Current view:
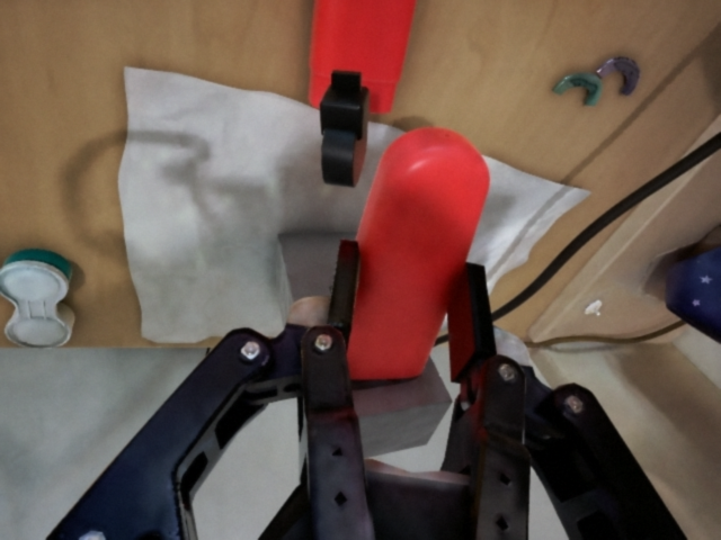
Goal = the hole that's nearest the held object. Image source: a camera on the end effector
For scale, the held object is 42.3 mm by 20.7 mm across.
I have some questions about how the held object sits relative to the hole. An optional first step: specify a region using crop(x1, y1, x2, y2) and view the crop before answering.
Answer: crop(110, 50, 550, 490)
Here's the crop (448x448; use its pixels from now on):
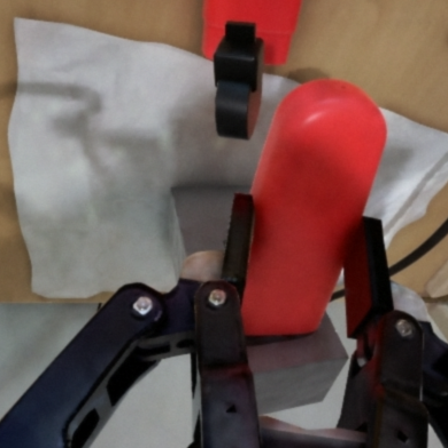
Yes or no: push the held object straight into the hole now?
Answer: No. Turn the held object 8 degrees anticlockwise, as seen from its rear end. Then guide it straight in.
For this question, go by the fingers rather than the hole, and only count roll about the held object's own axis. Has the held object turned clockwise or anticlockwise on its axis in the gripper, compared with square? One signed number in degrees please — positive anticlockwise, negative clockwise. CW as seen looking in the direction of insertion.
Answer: 12
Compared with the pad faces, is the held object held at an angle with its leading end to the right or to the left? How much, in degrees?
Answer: Right, 1 degree
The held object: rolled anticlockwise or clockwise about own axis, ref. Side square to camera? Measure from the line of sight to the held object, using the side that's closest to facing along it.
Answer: Anticlockwise
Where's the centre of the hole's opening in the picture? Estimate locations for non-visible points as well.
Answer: (269, 322)
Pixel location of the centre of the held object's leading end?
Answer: (271, 315)
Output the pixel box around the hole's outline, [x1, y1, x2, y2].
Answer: [220, 300, 315, 346]
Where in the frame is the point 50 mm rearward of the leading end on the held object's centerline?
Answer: (296, 231)
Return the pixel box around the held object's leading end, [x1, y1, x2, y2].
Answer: [223, 297, 318, 335]
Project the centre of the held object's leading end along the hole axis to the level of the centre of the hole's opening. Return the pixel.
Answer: (269, 321)
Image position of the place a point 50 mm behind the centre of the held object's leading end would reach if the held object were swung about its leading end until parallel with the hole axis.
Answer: (298, 233)
